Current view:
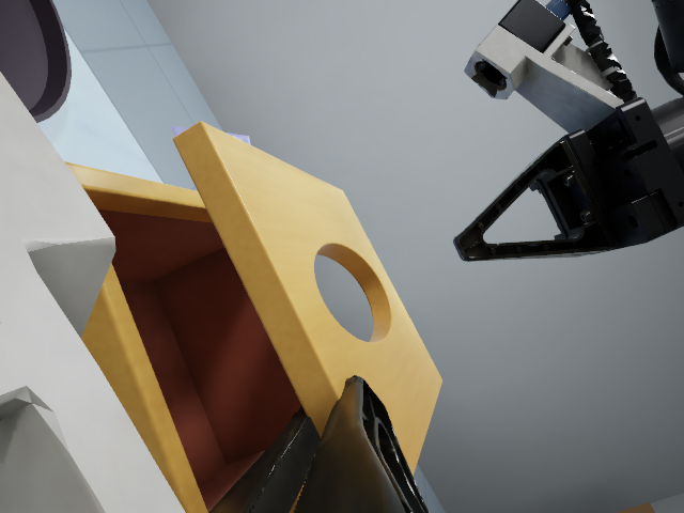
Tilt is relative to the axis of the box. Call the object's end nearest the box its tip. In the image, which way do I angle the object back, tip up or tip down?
Tip up

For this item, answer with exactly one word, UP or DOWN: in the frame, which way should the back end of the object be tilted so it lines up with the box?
DOWN
